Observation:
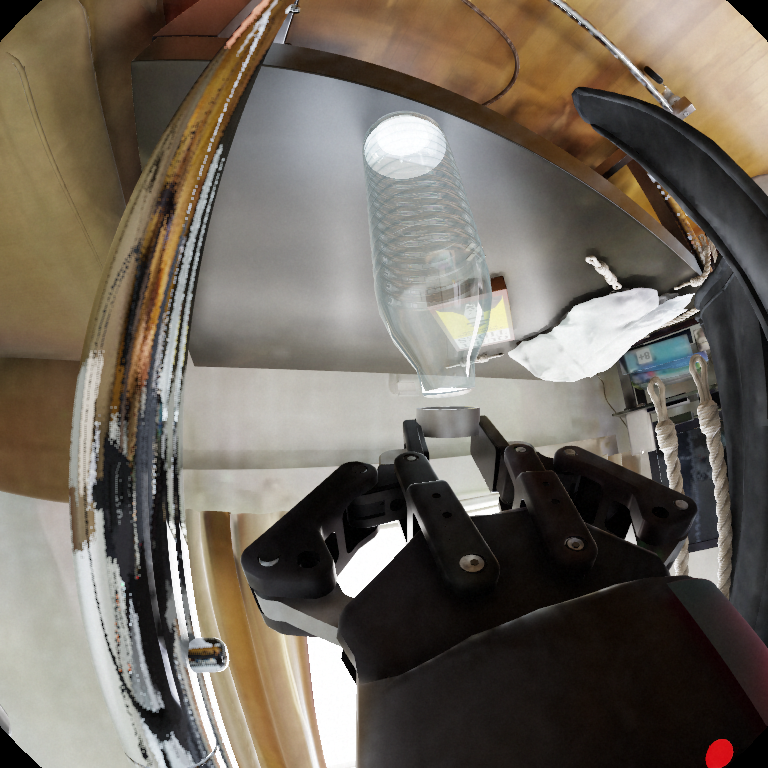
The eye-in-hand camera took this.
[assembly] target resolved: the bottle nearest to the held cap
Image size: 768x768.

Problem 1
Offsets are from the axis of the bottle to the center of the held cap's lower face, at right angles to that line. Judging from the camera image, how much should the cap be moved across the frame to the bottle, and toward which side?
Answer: 1.6 mm toward the right
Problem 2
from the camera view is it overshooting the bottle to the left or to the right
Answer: to the left
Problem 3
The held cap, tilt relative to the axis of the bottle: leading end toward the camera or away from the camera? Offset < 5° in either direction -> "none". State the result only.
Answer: Toward
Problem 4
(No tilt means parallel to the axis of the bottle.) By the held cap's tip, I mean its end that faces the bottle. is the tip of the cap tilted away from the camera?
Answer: no
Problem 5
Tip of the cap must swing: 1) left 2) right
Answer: 1
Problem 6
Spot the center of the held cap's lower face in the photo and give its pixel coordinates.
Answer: [447, 407]
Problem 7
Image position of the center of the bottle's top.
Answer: [449, 391]
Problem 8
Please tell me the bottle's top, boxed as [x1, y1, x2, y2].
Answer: [422, 383, 475, 398]
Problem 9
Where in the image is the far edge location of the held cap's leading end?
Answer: [448, 406]
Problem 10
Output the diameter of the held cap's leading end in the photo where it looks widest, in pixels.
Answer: 64
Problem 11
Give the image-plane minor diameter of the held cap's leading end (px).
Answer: 3
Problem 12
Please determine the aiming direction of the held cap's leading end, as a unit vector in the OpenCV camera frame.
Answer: [-0.02, -1.00, 0.02]
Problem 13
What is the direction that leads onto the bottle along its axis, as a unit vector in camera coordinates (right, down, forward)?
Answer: [-0.09, -0.96, 0.27]
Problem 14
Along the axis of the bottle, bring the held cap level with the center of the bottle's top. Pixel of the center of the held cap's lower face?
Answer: [445, 391]
